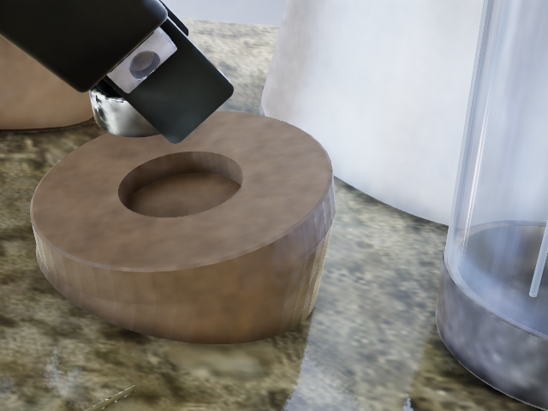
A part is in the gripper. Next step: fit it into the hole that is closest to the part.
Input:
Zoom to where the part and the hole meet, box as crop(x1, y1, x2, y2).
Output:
crop(20, 30, 290, 300)
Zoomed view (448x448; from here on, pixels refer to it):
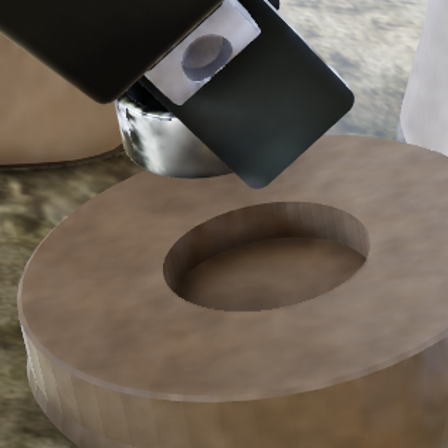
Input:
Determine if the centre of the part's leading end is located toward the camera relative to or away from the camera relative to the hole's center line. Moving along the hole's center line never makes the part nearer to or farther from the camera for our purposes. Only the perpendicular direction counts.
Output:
Away
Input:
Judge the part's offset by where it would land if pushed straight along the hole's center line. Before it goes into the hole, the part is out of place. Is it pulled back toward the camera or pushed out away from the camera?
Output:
Pushed out
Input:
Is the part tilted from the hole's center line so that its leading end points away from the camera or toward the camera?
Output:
Away
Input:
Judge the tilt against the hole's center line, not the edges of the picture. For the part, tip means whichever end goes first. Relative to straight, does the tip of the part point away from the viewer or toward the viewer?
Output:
away
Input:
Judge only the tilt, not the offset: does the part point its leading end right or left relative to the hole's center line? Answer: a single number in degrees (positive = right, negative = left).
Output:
0
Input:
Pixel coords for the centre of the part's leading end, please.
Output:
(209, 129)
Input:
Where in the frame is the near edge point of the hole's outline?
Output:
(276, 308)
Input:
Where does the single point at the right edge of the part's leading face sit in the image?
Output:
(296, 114)
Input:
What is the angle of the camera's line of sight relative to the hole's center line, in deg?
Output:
60°
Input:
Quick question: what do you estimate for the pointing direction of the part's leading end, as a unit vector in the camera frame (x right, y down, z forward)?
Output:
[0.10, 0.79, 0.60]
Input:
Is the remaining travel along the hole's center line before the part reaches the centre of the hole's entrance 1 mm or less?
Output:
No
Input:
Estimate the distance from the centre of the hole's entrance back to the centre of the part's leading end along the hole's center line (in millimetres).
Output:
15.7 mm
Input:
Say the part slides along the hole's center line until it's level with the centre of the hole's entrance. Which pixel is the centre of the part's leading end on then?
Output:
(225, 214)
